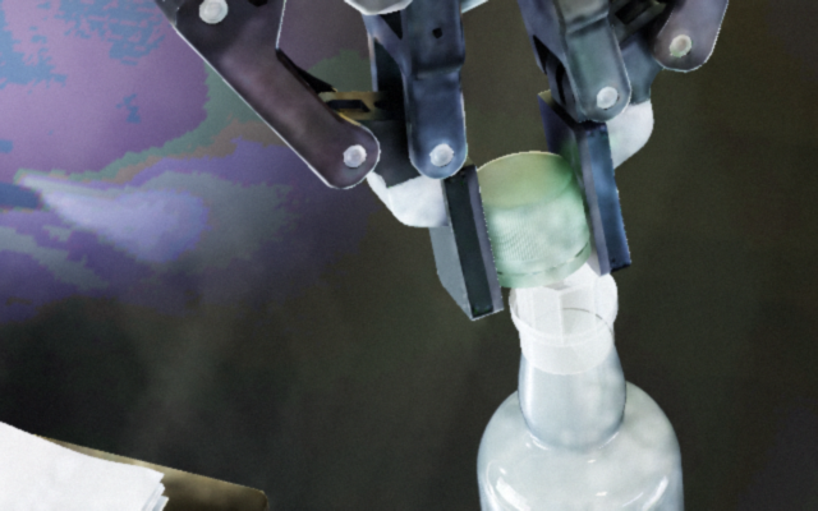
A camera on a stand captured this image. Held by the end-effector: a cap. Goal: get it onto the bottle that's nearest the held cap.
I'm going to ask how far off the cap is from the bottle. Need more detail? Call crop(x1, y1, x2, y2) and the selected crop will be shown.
crop(380, 140, 660, 420)
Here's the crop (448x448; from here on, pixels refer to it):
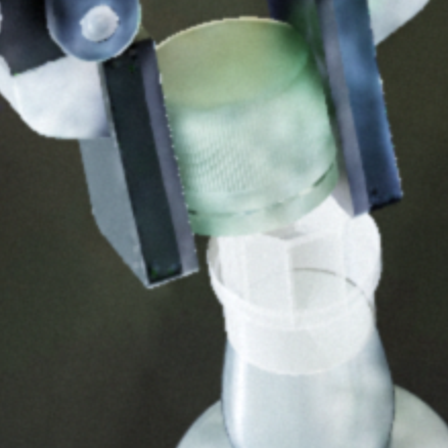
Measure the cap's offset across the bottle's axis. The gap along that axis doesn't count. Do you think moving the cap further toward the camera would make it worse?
Yes
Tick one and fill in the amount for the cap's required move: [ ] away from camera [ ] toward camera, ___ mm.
Away from camera, 3.4 mm
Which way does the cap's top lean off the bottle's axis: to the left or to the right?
left
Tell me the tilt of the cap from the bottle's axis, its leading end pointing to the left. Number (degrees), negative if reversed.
-5.4
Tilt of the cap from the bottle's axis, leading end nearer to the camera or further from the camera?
nearer
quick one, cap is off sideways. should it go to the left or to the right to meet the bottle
to the right
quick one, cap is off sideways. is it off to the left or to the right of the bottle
to the left
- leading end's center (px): (249, 186)
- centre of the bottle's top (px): (288, 194)
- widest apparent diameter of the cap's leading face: 182 px
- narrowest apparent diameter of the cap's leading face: 95 px
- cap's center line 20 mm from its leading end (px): (222, 63)
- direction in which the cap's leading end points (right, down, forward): [0.20, 0.83, 0.51]
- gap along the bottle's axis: 5.6 mm
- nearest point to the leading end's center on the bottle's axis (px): (286, 165)
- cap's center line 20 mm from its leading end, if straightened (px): (238, 81)
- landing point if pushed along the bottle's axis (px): (252, 215)
